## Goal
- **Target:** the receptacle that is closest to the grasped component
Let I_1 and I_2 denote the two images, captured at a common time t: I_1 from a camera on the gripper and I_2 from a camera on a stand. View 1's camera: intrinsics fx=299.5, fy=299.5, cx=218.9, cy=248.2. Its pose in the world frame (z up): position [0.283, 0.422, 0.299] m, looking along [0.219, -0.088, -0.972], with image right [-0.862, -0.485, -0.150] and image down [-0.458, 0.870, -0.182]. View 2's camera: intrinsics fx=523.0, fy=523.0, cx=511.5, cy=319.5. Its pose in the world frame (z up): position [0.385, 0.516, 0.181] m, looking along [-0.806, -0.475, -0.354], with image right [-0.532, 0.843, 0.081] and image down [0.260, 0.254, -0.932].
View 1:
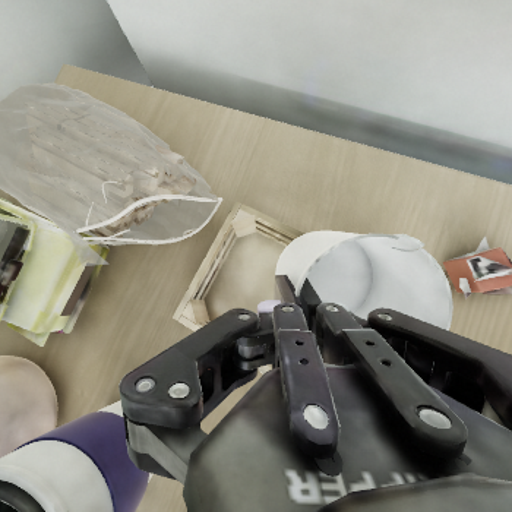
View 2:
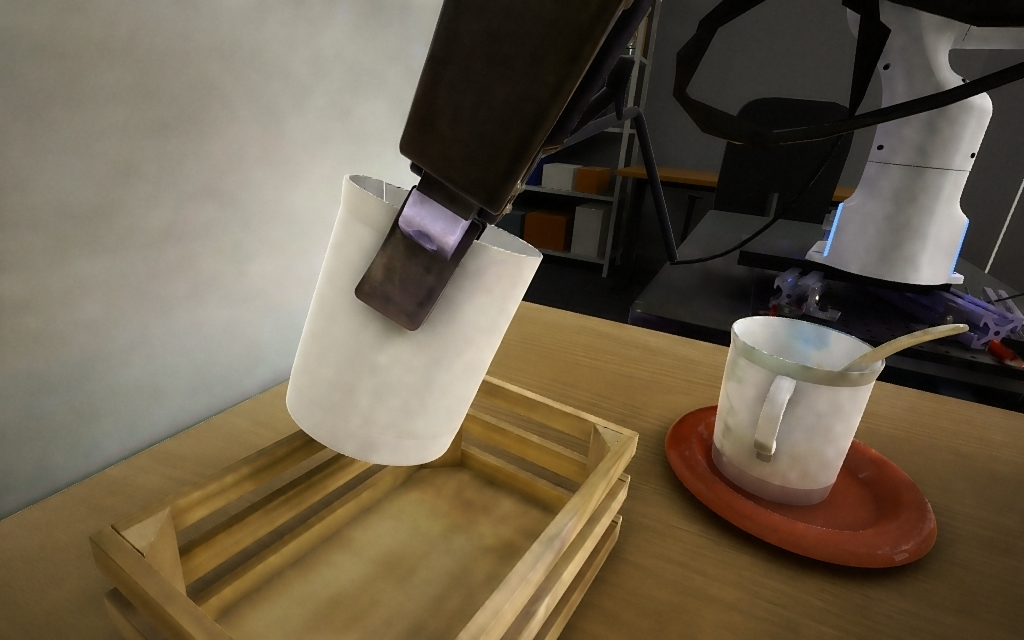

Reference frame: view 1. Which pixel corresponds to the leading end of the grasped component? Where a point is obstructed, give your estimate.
x=319, y=274

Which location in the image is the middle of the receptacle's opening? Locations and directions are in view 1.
x=293, y=306

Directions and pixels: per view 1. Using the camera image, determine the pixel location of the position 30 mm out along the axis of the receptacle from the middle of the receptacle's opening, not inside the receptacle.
x=297, y=306

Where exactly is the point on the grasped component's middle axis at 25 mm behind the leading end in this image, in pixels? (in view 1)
x=330, y=282

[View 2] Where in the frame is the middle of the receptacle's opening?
x=419, y=474

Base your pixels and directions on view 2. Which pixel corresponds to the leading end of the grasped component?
x=372, y=414

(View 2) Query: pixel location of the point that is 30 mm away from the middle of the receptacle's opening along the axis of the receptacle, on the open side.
x=421, y=401

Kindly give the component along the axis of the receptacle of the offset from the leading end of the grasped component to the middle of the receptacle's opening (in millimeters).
10.9

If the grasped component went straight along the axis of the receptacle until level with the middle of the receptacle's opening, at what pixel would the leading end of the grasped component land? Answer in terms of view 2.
x=373, y=438

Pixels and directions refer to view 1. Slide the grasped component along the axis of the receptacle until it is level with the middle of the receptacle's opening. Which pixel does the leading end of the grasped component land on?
x=316, y=276

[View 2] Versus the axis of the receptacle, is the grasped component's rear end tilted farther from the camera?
yes

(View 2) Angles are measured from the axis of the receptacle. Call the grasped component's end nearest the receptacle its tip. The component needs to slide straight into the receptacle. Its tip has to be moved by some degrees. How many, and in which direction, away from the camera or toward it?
2 degrees, away from the camera.

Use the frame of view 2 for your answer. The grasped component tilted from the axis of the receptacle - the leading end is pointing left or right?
left

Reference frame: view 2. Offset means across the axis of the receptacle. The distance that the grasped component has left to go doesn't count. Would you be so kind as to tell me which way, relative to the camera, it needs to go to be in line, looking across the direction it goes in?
Toward the camera

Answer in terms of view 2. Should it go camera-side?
Yes.
